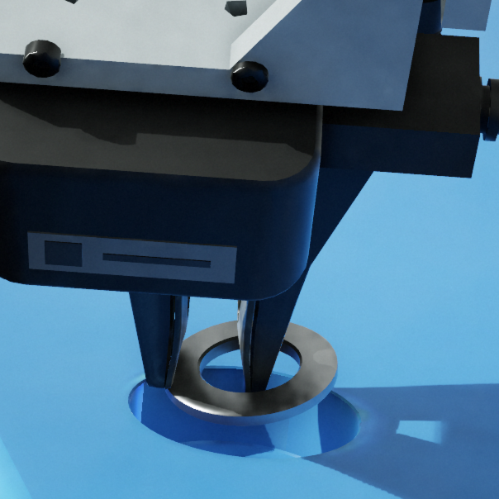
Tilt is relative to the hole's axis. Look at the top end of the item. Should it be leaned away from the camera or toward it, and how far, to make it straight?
Away from the camera, 13 degrees
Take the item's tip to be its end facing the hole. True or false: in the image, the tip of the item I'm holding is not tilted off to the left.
True
